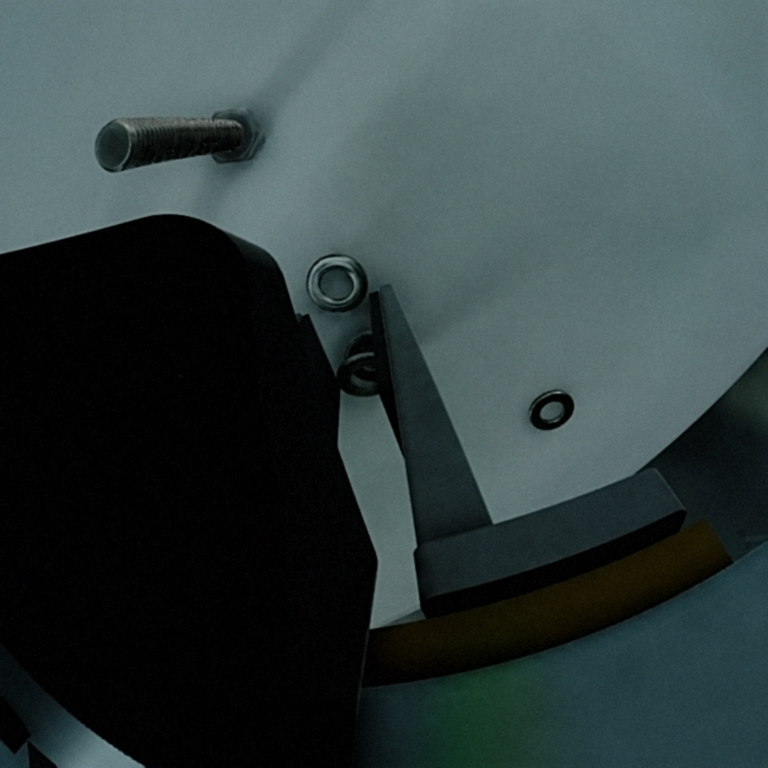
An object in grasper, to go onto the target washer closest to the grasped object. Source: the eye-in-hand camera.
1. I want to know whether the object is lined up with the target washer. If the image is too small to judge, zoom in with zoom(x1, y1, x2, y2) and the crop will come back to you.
zoom(300, 300, 430, 430)
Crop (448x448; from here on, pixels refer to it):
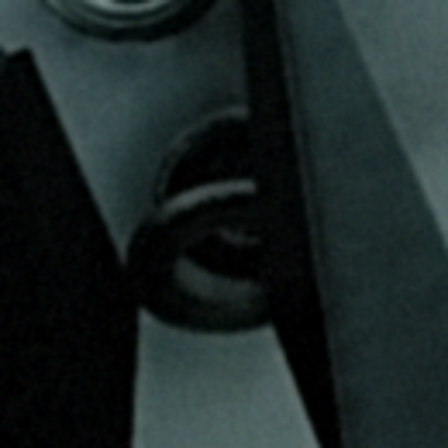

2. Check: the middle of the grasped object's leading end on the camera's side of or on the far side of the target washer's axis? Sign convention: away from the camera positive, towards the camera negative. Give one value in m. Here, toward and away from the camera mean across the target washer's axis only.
0.000

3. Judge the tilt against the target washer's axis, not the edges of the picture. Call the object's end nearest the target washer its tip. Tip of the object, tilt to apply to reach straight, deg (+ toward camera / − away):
-12.9°

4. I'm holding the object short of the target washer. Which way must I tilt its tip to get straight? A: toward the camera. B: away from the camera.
B

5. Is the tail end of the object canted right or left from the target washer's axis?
Right

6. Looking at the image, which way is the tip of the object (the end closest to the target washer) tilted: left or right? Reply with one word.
left

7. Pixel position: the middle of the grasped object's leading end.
[229, 254]

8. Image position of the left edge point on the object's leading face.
[125, 259]

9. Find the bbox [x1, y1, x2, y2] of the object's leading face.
[126, 179, 332, 322]

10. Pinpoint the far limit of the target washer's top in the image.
[243, 283]

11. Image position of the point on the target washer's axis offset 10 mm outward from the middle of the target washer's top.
[247, 257]

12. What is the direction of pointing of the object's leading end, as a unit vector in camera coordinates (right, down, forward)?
[-0.14, -0.74, 0.66]

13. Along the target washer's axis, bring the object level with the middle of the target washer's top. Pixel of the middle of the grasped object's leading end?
[234, 204]
